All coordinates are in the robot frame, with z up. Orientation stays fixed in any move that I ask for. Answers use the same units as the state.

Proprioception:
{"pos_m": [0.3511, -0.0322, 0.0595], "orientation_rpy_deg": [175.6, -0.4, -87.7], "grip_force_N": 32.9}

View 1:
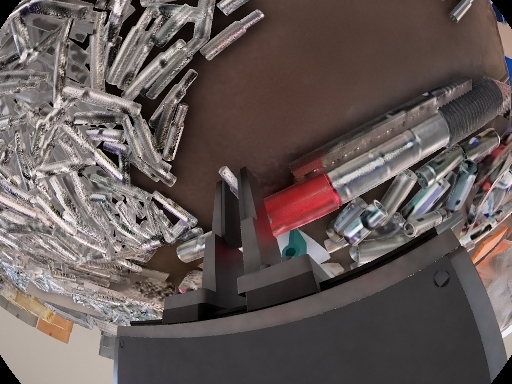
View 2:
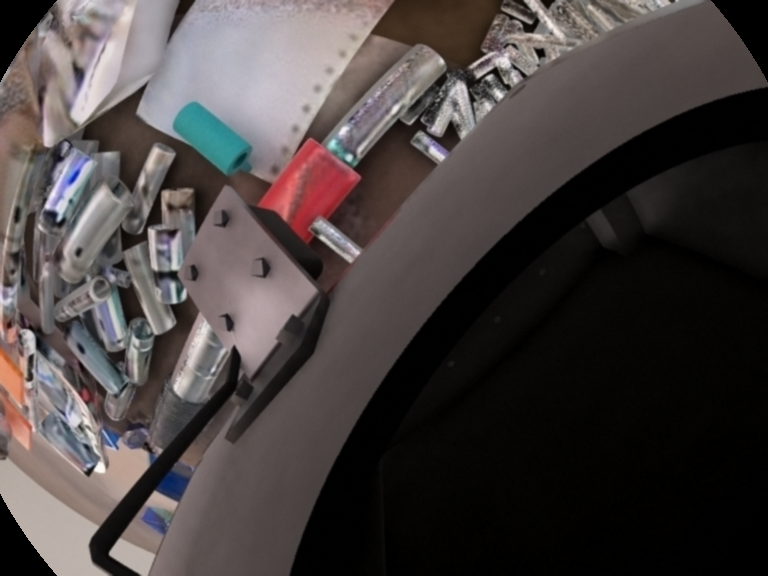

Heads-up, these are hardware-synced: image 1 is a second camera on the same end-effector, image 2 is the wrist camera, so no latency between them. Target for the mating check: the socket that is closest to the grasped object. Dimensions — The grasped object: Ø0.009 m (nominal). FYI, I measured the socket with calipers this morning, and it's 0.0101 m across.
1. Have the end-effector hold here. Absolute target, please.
[0.3511, -0.0322, 0.0595]
